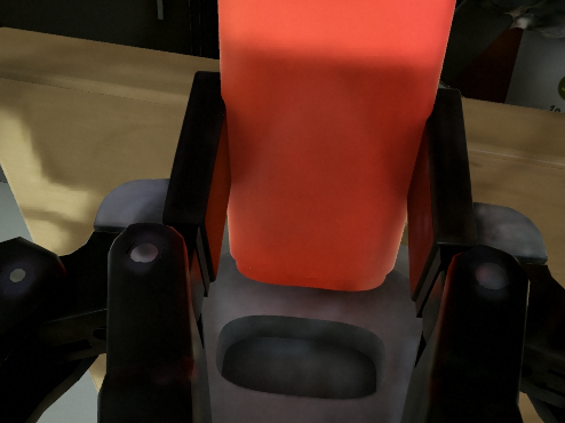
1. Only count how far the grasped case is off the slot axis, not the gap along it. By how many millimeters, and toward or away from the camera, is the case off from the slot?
24 mm away from the camera.
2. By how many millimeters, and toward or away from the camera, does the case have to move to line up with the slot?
24 mm toward the camera.
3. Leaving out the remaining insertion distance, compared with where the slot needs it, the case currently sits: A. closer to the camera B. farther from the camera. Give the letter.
B
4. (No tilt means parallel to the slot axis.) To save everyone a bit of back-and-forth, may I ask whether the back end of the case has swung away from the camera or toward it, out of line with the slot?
Away
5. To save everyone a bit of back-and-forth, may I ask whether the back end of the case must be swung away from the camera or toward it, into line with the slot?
Toward
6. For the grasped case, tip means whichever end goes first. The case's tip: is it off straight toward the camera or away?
Toward, by 9°.
